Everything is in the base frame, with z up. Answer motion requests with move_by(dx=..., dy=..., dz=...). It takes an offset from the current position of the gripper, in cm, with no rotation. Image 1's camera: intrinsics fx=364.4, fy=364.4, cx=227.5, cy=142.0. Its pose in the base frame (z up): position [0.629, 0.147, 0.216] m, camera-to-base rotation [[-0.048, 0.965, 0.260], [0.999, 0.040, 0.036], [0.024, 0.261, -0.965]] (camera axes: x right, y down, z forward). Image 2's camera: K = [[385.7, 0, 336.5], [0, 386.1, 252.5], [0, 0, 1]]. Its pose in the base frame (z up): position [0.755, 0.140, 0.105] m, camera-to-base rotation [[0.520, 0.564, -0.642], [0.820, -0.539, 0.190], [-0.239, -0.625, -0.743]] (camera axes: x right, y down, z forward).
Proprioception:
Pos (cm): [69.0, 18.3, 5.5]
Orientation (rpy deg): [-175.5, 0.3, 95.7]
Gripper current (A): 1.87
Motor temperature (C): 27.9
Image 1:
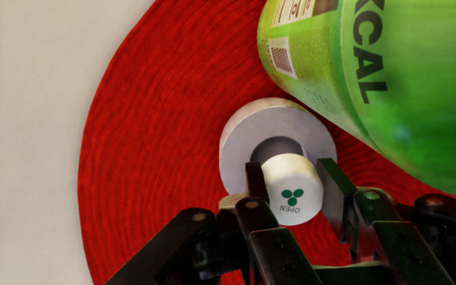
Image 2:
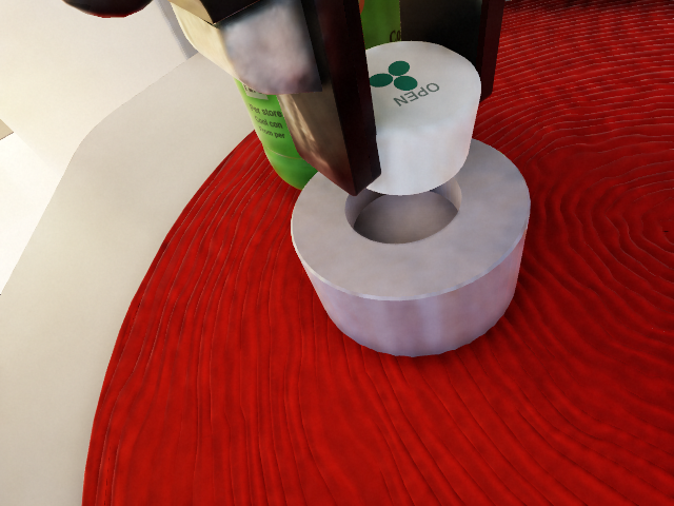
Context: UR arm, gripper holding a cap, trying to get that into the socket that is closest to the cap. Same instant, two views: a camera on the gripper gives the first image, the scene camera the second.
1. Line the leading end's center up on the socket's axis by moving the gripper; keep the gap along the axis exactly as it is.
move_by(dx=-0.2, dy=-0.1, dz=0.0)
